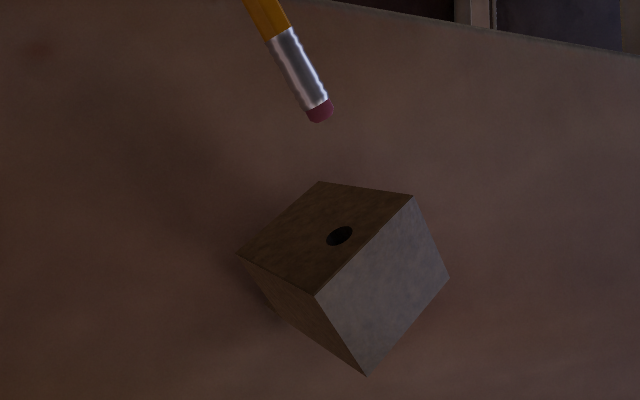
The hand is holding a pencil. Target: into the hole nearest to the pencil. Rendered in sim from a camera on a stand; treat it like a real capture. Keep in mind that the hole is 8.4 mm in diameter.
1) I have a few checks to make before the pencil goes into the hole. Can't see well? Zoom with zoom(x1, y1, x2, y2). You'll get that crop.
zoom(180, 40, 490, 350)
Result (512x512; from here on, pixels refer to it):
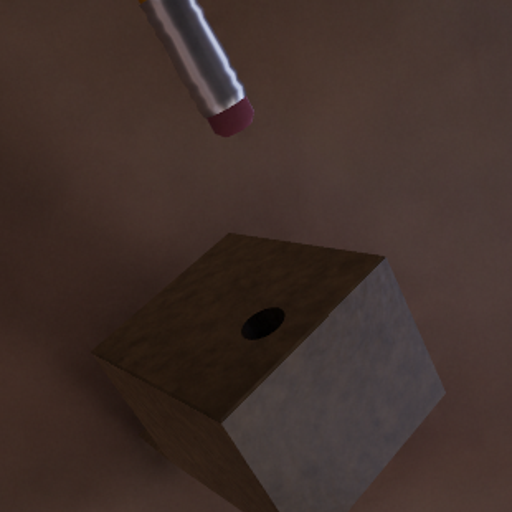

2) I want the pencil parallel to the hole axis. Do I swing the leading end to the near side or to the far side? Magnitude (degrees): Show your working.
Leading end at (238, 129)
10 mm back along its center line: (205, 68)
If it were straight, that would be at (207, 68)
The difference has a component of 1.5 px to the far side
At about 1.42 px/mm, that's 1.5 / 1.42 = 1.1 mm
Its rear end leans asin(1.1 / 10) = 6° that way, so its leading end points to the near side
Answer: 6° to the far side

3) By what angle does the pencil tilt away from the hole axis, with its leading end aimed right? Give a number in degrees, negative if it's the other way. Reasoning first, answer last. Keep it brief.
Leading end at (238, 129)
10 mm back along its center line: (205, 68)
If it were straight, that would be at (207, 68)
The difference has a component of 1.8 px left
At about 6.94 px/mm, that's 1.8 / 6.94 = 0.3 mm
Its rear end leans asin(0.3 / 10) = 2° that way, so its leading end points right
Answer: 2

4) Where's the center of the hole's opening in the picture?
(262, 323)

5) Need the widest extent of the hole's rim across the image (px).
48

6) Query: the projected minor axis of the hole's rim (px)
25

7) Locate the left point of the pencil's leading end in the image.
(218, 140)

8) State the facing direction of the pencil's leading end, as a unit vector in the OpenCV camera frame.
[0.48, 0.81, 0.34]

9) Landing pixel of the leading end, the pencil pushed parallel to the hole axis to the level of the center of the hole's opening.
(322, 296)
